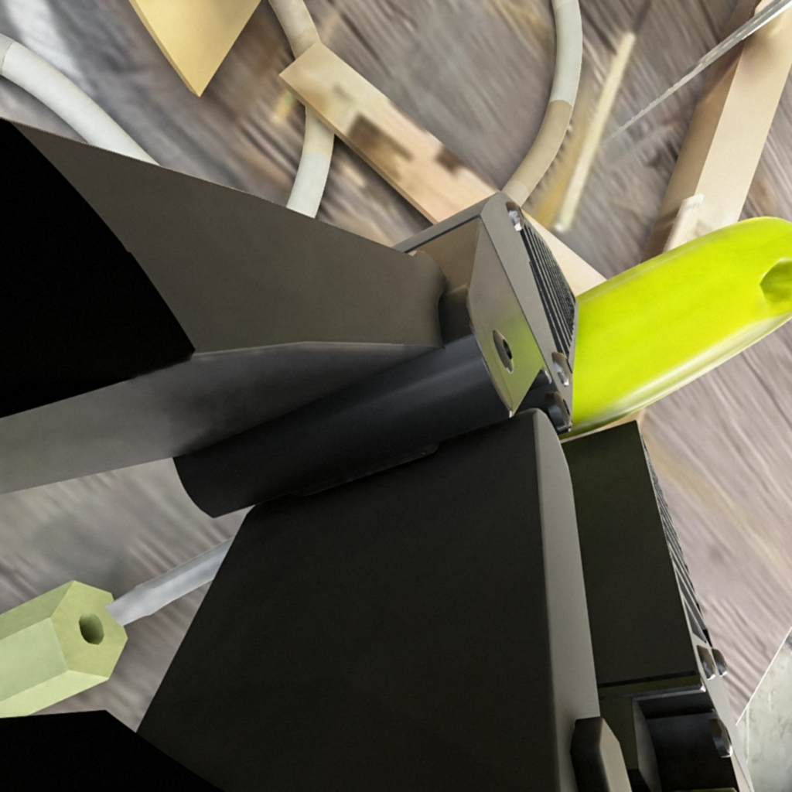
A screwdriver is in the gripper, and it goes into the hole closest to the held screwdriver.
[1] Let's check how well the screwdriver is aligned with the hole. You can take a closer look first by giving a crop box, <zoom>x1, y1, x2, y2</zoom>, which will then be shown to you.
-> <zoom>20, 470, 270, 720</zoom>
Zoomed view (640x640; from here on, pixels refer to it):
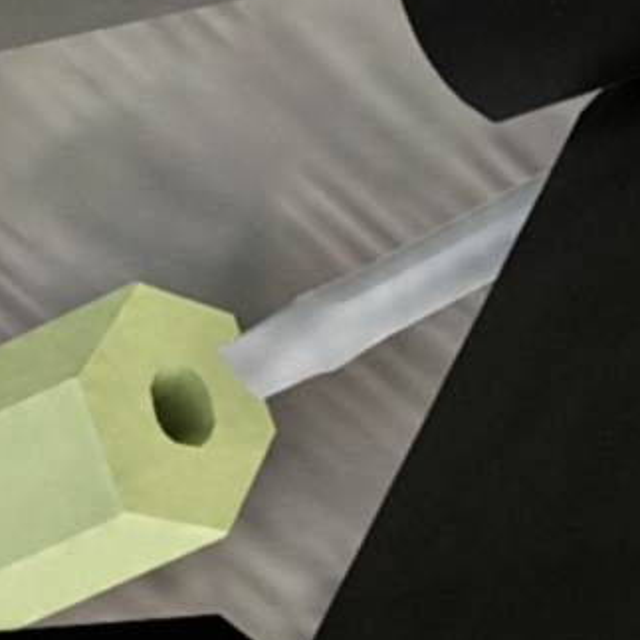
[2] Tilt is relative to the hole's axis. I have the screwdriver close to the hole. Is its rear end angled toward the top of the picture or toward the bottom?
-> Top
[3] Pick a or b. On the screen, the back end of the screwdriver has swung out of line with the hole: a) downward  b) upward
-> b
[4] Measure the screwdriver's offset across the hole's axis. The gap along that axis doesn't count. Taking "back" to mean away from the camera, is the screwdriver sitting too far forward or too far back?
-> too far forward
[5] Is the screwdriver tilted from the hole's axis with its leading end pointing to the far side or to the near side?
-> Near side
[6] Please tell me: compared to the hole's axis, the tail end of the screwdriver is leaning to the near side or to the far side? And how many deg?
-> 7° to the far side
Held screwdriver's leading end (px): [238, 374]
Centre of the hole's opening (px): [183, 405]
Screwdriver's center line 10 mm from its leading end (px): [350, 315]
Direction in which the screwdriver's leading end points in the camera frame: [-0.88, 0.47, -0.01]
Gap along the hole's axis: 8.3 mm
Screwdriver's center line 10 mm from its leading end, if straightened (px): [344, 325]
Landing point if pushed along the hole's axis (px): [152, 414]
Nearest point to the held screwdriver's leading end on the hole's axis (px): [267, 366]
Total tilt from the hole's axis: 8°
